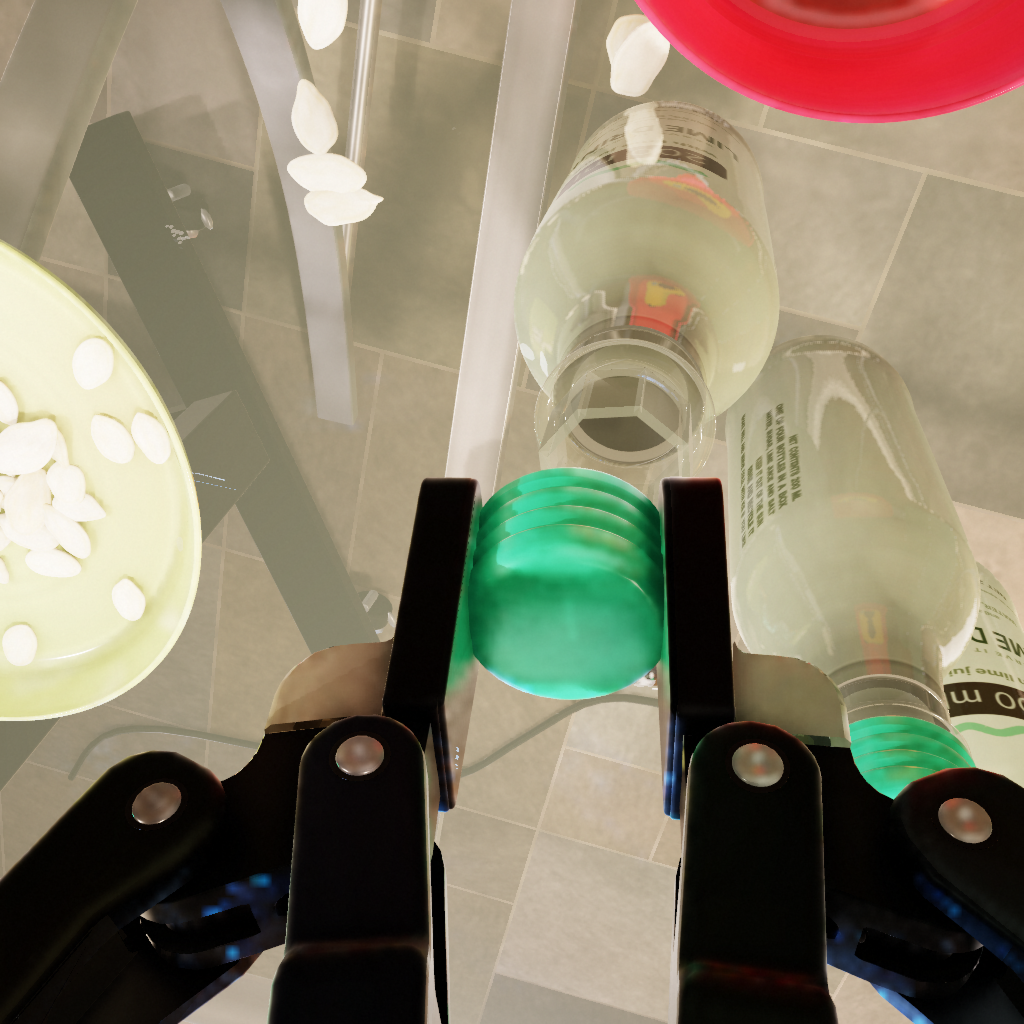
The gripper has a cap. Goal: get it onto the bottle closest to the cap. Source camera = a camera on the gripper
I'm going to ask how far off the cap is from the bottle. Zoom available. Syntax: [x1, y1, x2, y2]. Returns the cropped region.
[390, 320, 790, 720]
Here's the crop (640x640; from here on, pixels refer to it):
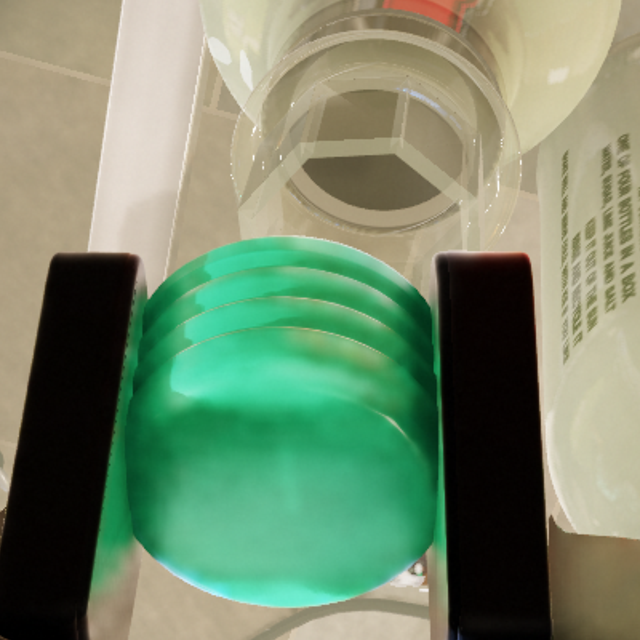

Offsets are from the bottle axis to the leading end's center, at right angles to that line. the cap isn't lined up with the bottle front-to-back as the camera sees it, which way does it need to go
forward, toward the camera

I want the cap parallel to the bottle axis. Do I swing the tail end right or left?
Left

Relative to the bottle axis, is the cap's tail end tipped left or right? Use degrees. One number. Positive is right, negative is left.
6

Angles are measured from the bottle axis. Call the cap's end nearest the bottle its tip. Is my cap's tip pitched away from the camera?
No.

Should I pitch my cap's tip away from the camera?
Yes.

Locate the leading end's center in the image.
[288, 357]

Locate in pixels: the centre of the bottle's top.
[359, 249]

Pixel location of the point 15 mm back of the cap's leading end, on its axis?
[281, 483]

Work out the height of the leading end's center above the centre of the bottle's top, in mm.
3 mm

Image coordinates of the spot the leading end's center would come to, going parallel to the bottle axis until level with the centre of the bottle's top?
[291, 341]

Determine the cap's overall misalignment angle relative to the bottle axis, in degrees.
10 degrees
